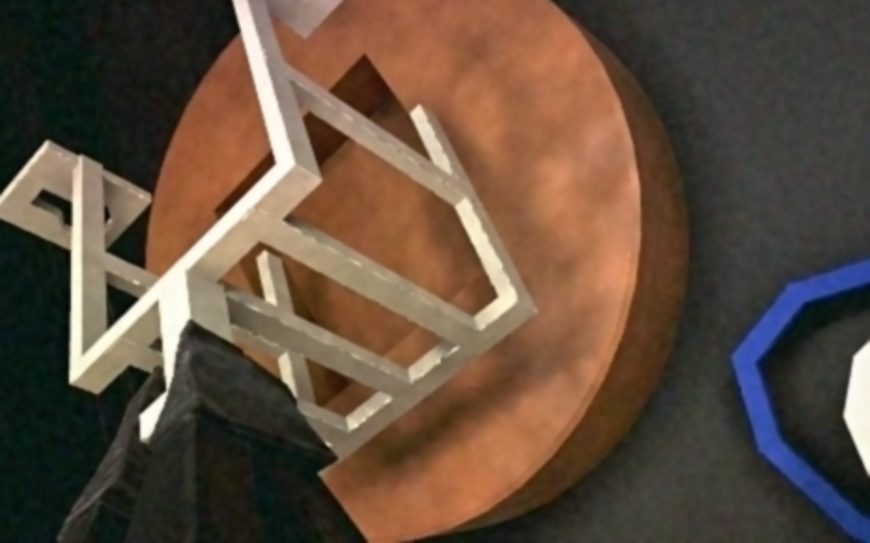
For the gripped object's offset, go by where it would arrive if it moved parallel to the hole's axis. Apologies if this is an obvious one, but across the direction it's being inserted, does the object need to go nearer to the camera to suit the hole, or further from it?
further
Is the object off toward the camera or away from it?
toward
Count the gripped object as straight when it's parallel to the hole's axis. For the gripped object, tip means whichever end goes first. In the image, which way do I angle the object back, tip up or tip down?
Tip up
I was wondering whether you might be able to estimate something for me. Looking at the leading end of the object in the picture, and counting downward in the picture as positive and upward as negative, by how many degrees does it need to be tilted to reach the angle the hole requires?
-12.6°
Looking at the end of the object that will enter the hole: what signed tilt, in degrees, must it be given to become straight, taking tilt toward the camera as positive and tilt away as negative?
-14.3°
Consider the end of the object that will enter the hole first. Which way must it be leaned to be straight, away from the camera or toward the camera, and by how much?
Away from the camera, 14.3°
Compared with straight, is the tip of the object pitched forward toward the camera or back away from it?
The tip is pitched forward toward the camera.
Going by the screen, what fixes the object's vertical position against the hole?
Bring it higher
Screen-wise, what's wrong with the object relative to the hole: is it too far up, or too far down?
It's too far down on the screen.
